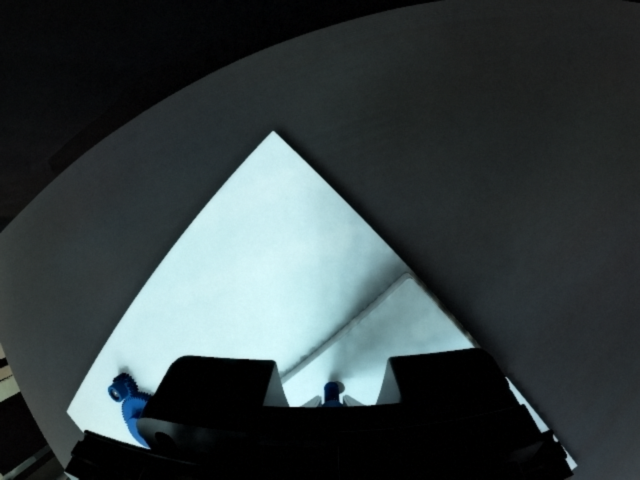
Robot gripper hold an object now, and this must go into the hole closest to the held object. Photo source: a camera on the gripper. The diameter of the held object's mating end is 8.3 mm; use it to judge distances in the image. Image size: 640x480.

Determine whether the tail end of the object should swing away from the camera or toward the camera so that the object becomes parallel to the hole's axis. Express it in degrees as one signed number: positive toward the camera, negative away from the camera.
2.7

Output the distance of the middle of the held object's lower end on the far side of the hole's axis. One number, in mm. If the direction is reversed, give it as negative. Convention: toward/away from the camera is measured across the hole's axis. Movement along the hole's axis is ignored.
-2.2

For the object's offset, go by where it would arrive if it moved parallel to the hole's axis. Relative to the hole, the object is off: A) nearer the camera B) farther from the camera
A

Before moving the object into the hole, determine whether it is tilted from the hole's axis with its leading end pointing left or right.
left

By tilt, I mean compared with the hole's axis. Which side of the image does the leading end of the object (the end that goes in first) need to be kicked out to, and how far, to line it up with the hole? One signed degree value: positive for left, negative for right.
-7.8°

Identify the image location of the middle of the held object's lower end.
(331, 386)

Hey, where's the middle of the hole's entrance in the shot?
(337, 387)

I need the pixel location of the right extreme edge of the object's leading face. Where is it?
(338, 387)

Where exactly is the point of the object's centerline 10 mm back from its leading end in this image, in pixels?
(331, 397)

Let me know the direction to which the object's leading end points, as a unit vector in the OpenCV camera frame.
[0.01, -0.16, 0.99]

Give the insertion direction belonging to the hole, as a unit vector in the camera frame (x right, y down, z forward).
[0.14, -0.09, 0.99]

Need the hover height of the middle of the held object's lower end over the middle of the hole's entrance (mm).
3.5

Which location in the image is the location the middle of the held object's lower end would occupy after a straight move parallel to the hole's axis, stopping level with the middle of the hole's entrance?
(331, 383)
